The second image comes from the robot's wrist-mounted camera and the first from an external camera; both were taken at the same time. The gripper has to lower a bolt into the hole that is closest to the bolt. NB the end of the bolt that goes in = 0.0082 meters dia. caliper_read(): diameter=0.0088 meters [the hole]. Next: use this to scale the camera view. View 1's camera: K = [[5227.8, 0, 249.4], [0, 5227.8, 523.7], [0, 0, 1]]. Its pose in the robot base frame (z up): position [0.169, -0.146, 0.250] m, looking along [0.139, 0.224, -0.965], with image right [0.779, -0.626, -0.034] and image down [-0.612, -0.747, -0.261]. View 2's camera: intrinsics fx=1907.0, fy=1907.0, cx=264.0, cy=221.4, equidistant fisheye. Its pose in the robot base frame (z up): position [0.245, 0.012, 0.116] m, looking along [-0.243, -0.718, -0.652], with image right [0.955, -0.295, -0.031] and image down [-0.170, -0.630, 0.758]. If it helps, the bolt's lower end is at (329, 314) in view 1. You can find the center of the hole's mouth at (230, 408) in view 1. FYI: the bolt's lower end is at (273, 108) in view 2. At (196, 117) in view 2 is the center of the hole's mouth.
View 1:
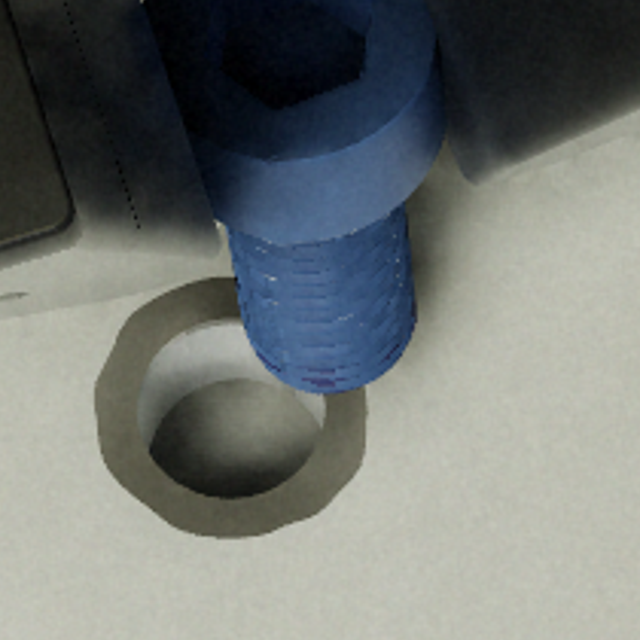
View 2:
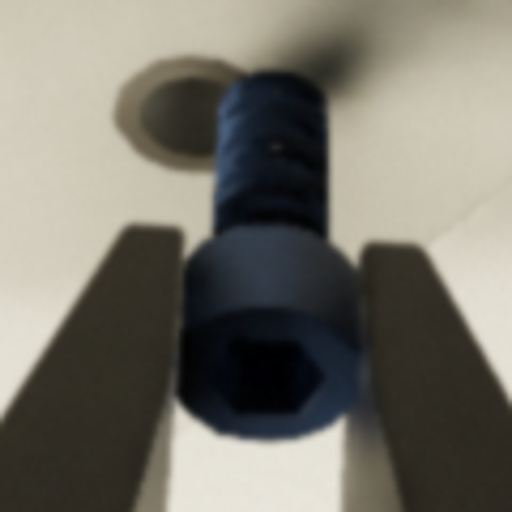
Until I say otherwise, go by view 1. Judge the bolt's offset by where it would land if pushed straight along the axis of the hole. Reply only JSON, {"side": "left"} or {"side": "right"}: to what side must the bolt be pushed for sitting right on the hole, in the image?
{"side": "left"}
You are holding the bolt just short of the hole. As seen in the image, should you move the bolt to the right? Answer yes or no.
No
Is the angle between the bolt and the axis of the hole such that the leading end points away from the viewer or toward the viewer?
toward
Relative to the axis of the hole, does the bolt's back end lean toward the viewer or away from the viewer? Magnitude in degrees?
8.1° away
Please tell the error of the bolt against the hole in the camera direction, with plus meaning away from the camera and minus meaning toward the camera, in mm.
+3.8 mm
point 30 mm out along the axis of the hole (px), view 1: (204, 203)
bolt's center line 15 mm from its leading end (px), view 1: (308, 169)
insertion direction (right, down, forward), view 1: [0.03, 0.26, 0.96]
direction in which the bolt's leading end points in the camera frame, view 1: [0.07, 0.39, 0.92]
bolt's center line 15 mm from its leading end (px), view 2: (270, 240)
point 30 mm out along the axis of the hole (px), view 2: (172, 444)
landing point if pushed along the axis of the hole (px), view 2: (273, 99)
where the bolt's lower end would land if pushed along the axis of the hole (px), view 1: (329, 320)
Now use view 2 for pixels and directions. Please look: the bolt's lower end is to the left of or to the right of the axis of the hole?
right
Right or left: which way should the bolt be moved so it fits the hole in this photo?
left
